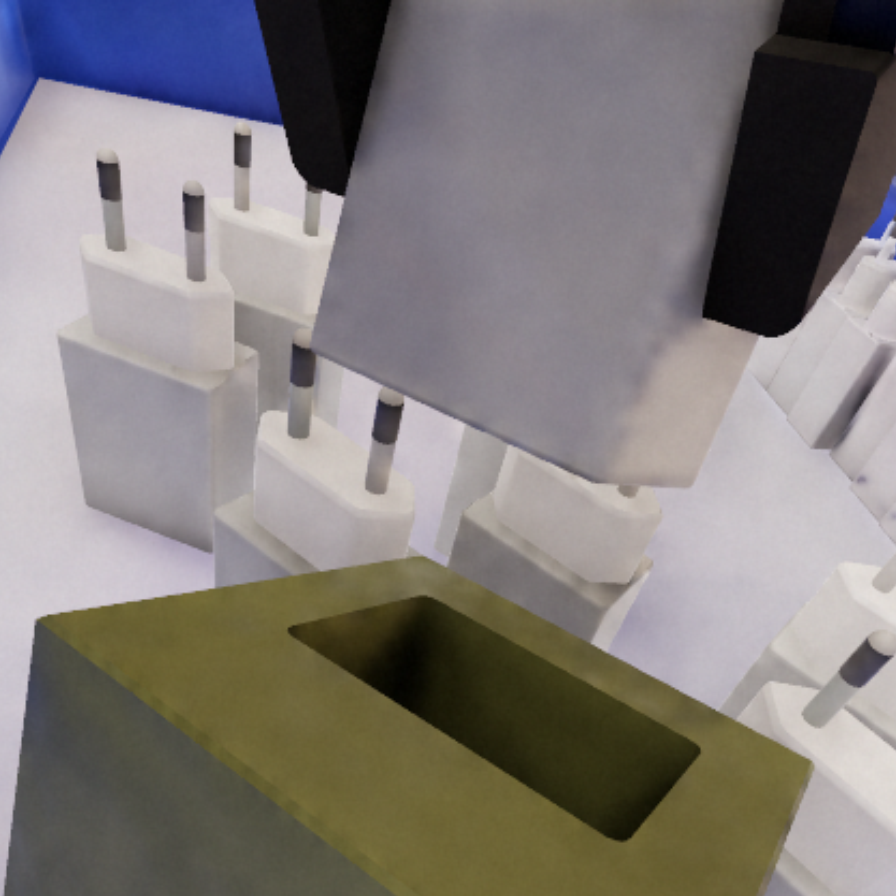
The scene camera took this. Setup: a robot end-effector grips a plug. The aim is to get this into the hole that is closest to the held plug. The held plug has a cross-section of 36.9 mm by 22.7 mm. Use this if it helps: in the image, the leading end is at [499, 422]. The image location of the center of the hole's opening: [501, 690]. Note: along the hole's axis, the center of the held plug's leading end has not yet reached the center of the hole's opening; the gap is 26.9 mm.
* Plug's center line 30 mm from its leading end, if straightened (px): [606, 97]
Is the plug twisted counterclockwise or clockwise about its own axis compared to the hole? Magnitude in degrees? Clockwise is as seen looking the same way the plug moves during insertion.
Clockwise, 5.3°
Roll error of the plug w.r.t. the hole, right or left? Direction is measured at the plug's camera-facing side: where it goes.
Left
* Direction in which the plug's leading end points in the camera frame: [-0.32, 0.88, 0.35]
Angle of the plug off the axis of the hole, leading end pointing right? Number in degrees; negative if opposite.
-0.6
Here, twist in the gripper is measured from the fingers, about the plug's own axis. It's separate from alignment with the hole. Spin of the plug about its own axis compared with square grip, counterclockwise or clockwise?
Clockwise
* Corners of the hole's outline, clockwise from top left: [280, 628], [426, 593], [704, 748], [623, 847]
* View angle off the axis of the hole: 64.6°
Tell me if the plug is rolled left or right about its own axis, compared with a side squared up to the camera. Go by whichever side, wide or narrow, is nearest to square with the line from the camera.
Left
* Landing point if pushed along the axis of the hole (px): [426, 648]
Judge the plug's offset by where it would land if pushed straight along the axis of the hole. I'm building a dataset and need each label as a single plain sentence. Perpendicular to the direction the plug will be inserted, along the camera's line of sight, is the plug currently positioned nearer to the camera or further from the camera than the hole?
It is positioned further from the camera.
